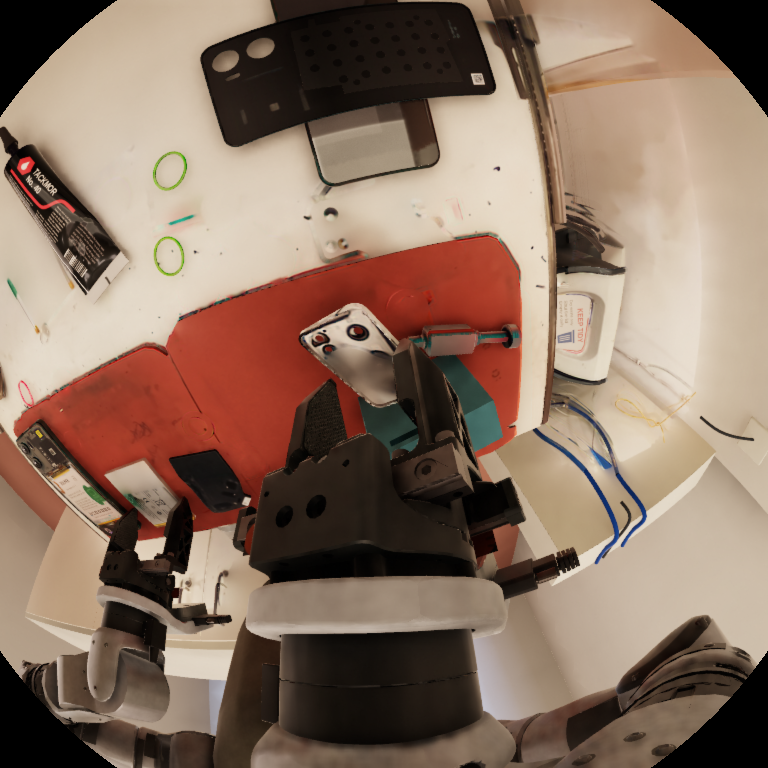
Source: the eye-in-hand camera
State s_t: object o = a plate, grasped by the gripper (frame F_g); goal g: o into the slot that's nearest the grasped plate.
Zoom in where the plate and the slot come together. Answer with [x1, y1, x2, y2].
[230, 220, 520, 510]
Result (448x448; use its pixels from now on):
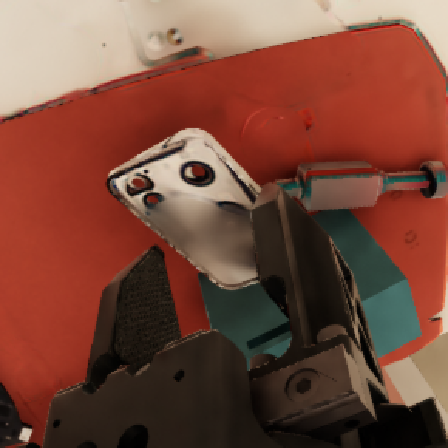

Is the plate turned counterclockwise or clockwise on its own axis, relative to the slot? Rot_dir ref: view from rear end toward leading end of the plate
clockwise

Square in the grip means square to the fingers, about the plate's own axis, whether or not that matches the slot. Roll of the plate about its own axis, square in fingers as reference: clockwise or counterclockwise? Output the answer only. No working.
clockwise

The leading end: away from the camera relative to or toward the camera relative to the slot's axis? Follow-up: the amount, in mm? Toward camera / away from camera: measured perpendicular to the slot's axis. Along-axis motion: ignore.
0.2 mm away

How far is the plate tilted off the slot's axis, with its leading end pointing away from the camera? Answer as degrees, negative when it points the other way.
3.0
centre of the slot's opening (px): x=297, y=321
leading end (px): x=271, y=275
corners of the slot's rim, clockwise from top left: x=245, y=342, x=344, y=292, x=349, y=300, x=248, y=350
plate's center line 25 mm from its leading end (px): x=227, y=232
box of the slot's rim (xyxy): [245, 292, 349, 350]
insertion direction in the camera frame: [0.41, 0.73, 0.55]
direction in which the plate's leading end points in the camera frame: [0.60, 0.57, 0.57]
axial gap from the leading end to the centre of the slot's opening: 24.9 mm
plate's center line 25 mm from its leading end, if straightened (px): x=242, y=219
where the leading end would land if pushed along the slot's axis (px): x=295, y=322
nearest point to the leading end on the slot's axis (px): x=273, y=275
